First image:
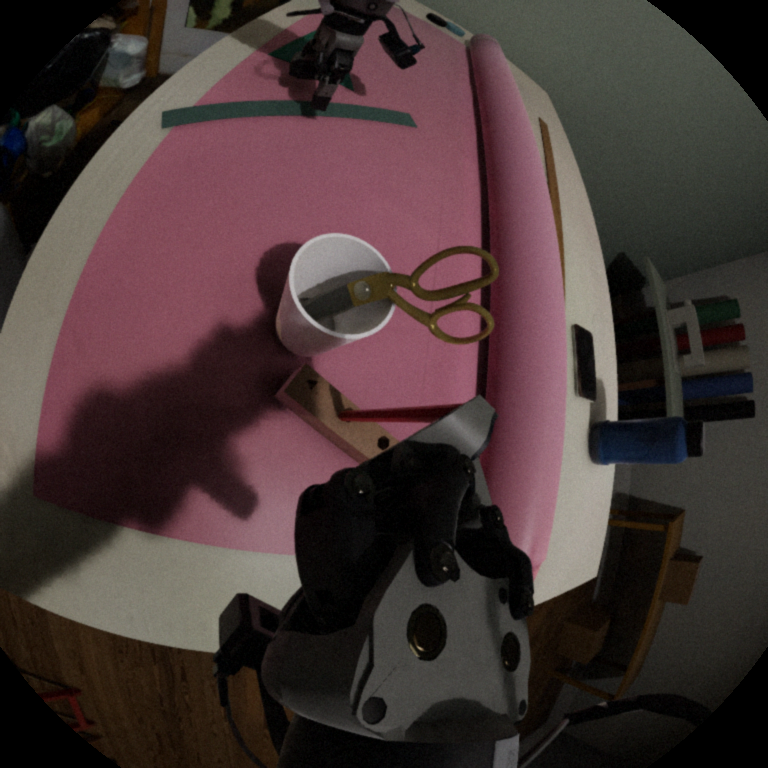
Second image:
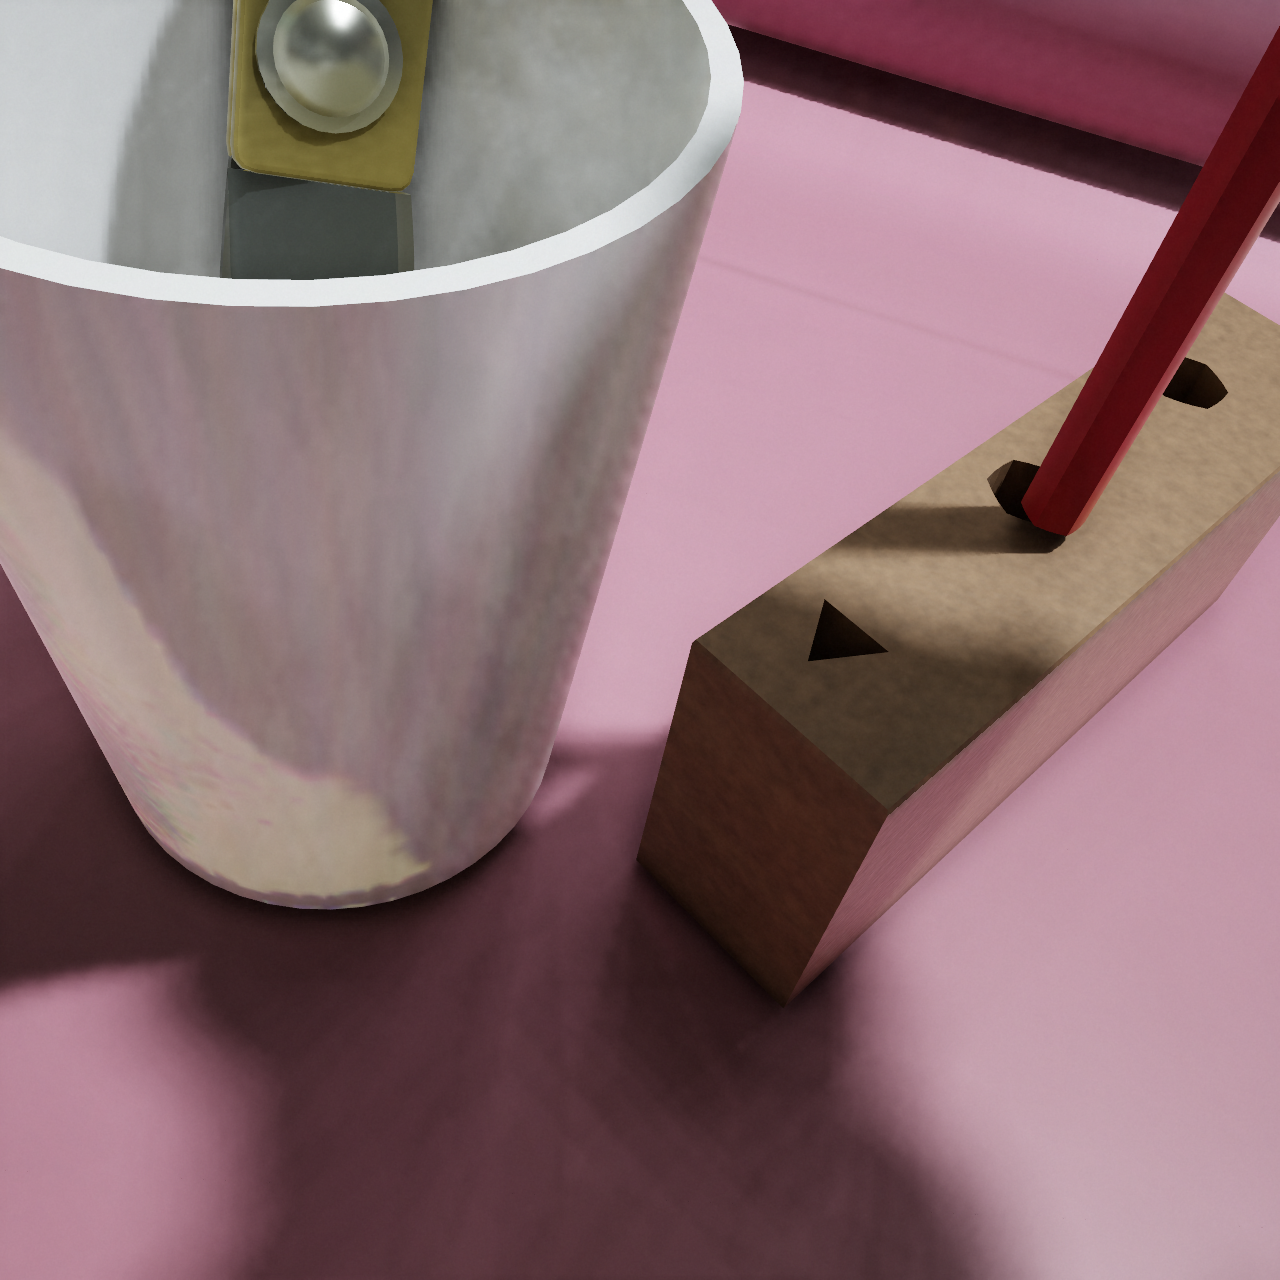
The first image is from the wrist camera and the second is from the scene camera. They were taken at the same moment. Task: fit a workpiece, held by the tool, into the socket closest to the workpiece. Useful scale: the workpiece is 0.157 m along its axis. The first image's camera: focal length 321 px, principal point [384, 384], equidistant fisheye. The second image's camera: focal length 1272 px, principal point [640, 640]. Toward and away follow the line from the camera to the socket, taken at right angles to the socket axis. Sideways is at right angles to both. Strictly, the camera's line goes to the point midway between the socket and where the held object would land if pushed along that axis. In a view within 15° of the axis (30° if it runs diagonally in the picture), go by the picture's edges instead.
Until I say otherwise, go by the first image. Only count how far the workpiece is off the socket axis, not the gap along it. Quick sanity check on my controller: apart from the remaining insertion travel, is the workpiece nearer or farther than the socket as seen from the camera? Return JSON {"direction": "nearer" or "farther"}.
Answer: {"direction": "nearer"}

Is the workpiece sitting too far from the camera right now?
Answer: No
